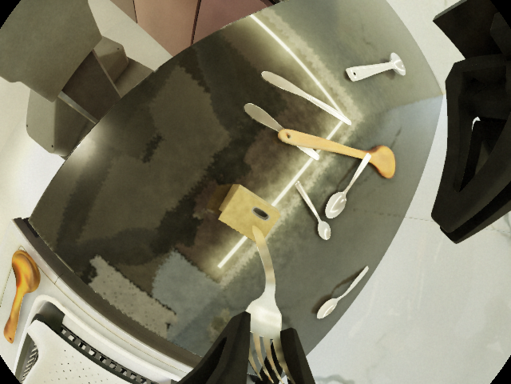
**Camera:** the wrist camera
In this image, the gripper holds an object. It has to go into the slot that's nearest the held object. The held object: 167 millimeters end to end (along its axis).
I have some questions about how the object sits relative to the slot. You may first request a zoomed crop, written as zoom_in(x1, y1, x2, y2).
zoom_in(210, 190, 310, 290)
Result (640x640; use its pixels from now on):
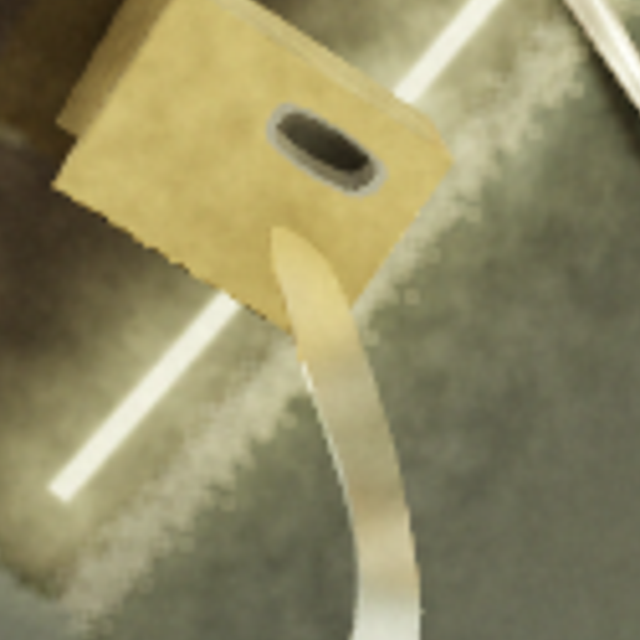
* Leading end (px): (294, 236)
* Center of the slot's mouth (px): (325, 152)
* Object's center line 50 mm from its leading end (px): (319, 373)
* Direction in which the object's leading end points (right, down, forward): [-0.06, -0.19, 0.98]
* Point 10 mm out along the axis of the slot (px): (329, 167)
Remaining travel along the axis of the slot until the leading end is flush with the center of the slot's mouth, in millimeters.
Unclear when looking along the axis: probably 0 to 8 mm. A side view would help.
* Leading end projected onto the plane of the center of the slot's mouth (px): (294, 232)
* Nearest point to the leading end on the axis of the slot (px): (326, 155)
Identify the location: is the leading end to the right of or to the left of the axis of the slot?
Left
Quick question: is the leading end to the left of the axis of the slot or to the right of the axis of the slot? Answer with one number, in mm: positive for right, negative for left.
-7.1
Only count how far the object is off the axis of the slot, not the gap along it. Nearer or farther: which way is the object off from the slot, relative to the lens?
Farther
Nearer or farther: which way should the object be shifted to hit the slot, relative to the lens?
Nearer
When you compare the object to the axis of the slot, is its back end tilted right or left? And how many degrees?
Right, 1°
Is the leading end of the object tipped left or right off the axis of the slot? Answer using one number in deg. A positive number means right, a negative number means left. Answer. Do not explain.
-1
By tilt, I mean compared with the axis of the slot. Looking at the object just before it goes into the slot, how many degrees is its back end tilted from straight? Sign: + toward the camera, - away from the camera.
-4°
